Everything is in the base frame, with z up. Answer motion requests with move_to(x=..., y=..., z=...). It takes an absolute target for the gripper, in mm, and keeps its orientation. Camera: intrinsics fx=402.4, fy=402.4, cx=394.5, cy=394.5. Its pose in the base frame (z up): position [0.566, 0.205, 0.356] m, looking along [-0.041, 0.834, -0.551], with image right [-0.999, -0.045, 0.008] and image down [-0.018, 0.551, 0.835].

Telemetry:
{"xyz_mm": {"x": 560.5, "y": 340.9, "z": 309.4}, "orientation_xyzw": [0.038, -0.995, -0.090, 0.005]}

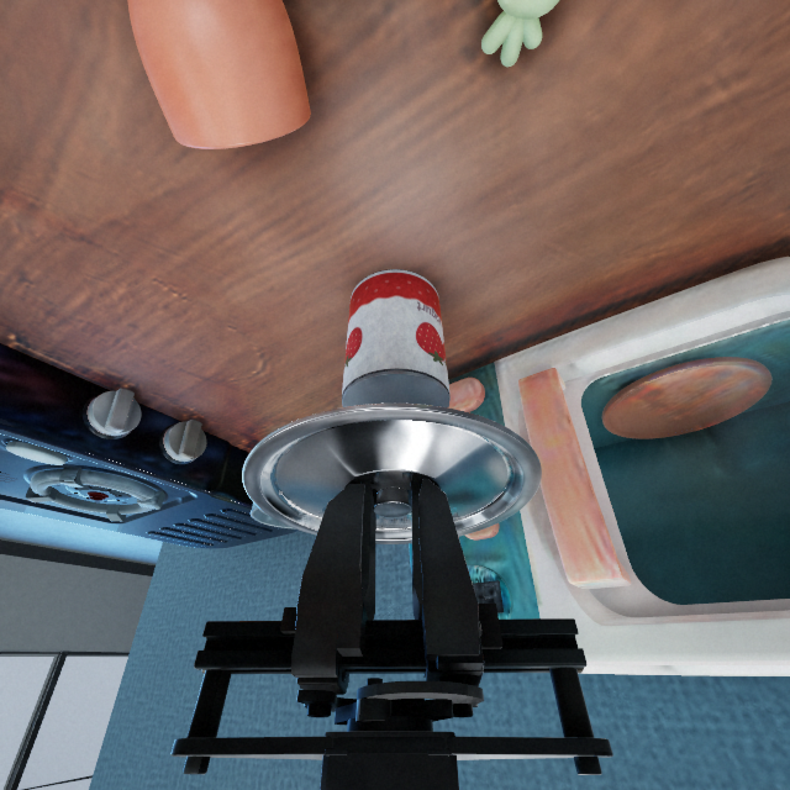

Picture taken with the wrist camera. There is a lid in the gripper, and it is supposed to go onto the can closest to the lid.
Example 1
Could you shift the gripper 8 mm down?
move_to(x=560.5, y=340.9, z=301.4)

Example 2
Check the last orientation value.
[0.038, -0.995, -0.090, 0.005]
